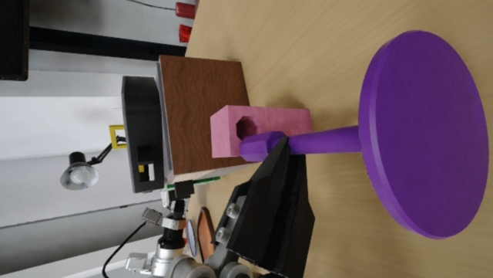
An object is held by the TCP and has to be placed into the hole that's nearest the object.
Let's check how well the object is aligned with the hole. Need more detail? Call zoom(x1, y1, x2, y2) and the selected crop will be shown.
zoom(220, 100, 340, 220)
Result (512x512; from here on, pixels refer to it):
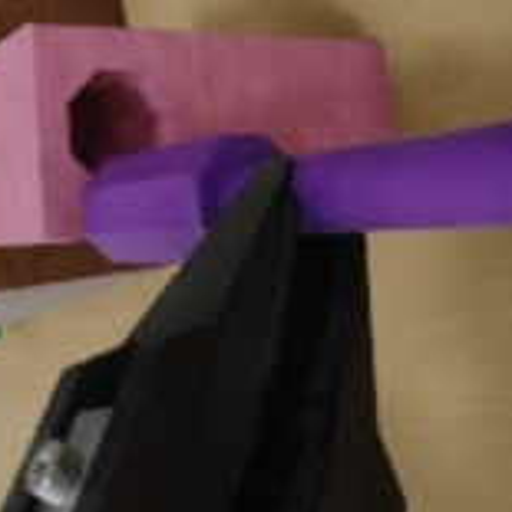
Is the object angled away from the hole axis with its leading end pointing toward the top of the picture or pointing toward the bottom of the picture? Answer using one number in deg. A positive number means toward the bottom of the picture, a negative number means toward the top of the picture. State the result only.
-1
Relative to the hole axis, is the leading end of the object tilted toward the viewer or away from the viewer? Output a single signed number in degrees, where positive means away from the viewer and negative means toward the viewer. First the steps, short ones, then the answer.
Leading end at (127, 209)
50 mm back along its center line: (295, 194)
If it were straight, that would be at (304, 184)
The difference has a component of 10.8 px toward the viewer
At about 6.38 px/mm, that's 10.8 / 6.38 = 1.7 mm
Its tail end leans asin(1.7 / 50) = 2° that way, so its leading end points away from the viewer
Answer: +2
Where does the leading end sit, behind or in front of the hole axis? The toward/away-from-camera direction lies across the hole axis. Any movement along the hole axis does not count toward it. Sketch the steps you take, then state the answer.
Leading end at (127, 209), hole at (123, 128)
Gap along the axis ≈ 2.7 mm
Pushed straight in, it lands at (120, 210)
Its miss has a component of 22.1 px toward the viewer
Scale that way ≈ 4.94 px/mm
Offset = 22.1 / 4.94 = 4.5 mm
Answer: In front
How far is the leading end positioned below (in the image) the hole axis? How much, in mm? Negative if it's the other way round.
+14.4
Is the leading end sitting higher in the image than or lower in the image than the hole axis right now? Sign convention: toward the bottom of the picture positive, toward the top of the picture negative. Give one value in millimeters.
+14.4
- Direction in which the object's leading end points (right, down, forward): [-0.41, 0.08, 0.91]
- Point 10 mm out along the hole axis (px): (149, 120)
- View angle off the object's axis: 25°
